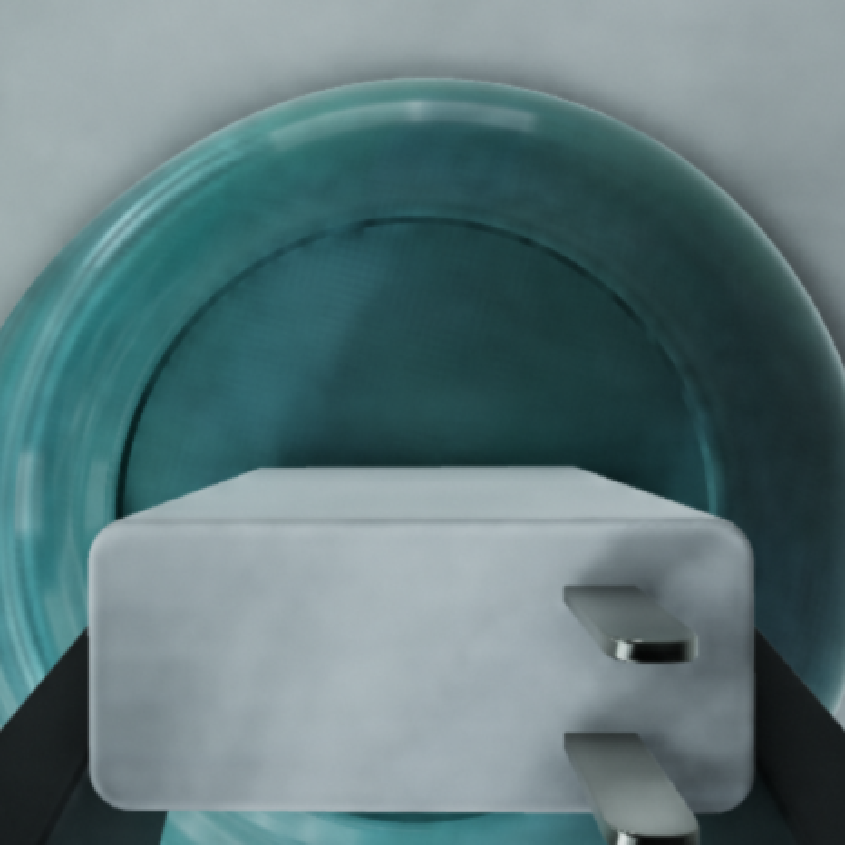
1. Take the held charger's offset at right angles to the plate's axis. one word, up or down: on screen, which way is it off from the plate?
down
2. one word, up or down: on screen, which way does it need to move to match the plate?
up
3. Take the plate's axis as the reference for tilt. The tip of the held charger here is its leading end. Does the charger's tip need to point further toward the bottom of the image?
Yes
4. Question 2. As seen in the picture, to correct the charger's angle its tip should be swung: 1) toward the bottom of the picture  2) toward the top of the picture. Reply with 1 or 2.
1
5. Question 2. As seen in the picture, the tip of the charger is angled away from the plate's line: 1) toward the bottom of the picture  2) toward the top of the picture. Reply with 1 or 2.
2
